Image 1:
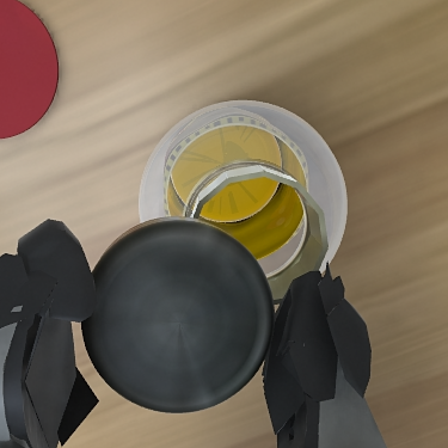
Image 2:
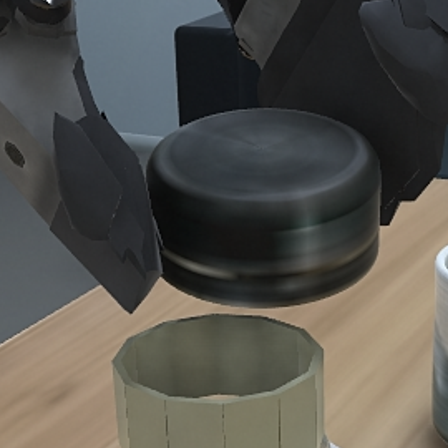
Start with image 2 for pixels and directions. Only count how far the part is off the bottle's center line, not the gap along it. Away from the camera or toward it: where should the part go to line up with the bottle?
Toward it
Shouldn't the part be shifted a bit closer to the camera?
Yes
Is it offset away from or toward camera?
Away
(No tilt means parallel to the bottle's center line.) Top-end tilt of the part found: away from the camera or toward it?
The top end is tilted 10° toward the camera.
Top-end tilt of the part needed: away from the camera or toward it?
The top end needs tilting 10° away from the camera.
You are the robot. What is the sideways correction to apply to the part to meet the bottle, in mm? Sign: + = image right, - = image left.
-8.6 mm
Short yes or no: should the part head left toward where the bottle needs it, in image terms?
Yes
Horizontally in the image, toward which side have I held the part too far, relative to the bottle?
The right.
